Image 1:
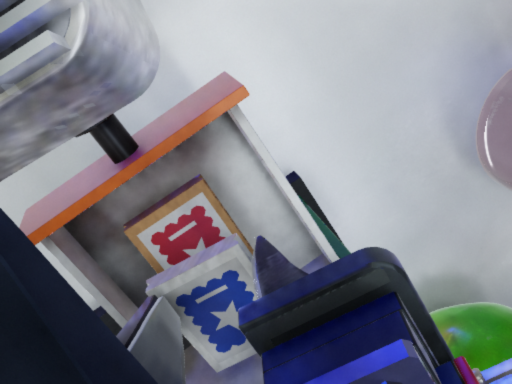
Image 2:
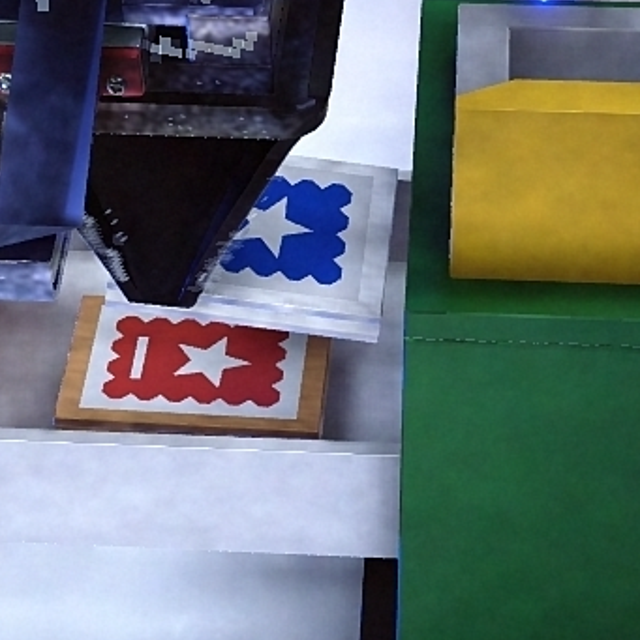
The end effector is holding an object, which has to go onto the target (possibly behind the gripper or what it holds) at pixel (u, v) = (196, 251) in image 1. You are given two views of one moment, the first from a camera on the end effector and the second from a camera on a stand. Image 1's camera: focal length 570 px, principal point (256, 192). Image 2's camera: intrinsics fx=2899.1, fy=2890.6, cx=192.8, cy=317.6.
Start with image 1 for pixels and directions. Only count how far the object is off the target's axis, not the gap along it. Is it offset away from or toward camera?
Away

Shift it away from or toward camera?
Toward

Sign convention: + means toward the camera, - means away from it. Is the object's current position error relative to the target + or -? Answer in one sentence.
The error is -.

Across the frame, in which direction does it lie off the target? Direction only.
right

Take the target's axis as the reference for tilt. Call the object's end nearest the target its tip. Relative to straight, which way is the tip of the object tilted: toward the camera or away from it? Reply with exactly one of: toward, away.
toward

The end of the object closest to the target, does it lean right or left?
It leans right.
